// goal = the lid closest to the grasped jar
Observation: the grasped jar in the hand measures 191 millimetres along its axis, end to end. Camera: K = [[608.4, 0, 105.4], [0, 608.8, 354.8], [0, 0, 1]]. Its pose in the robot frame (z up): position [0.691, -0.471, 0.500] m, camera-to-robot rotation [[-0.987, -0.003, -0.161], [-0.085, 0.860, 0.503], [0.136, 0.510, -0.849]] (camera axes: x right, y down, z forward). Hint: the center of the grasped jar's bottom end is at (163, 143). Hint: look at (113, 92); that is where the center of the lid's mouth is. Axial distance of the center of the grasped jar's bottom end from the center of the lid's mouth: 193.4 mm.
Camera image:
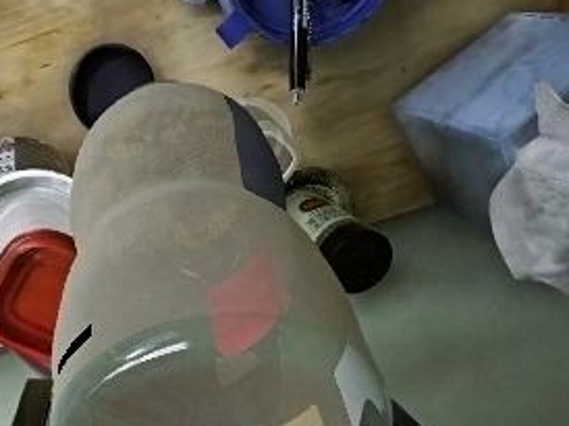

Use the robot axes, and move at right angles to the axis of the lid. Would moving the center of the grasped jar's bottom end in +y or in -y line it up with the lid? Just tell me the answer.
+y
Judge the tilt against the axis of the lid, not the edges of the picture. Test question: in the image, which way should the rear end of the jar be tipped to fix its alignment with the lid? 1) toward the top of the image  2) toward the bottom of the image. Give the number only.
1
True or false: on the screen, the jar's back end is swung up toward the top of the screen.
False
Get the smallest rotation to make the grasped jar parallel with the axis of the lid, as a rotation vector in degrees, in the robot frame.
[12, -7, 0]
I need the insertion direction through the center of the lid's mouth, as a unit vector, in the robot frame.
[0.00, 0.00, -1.00]
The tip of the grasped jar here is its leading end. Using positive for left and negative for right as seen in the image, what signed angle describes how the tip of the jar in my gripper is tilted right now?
-8°
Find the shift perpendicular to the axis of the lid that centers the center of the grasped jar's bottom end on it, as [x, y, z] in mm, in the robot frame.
[-5.1, 3.2, 0.0]
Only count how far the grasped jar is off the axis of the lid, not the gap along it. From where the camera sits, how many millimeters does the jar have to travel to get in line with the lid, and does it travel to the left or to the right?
5 mm, to the right
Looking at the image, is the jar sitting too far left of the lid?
Yes
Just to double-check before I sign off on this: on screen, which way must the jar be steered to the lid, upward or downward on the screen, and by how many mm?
Downward, 4 mm
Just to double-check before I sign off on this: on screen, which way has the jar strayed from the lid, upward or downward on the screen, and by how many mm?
Upward, 4 mm
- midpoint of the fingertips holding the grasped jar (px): (200, 405)
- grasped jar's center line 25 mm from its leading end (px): (167, 166)
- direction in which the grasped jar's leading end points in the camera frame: [0.01, -0.67, 0.74]
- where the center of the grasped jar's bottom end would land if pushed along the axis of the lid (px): (106, 87)
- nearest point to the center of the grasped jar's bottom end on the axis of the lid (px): (173, 151)
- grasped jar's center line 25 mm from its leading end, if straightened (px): (176, 155)
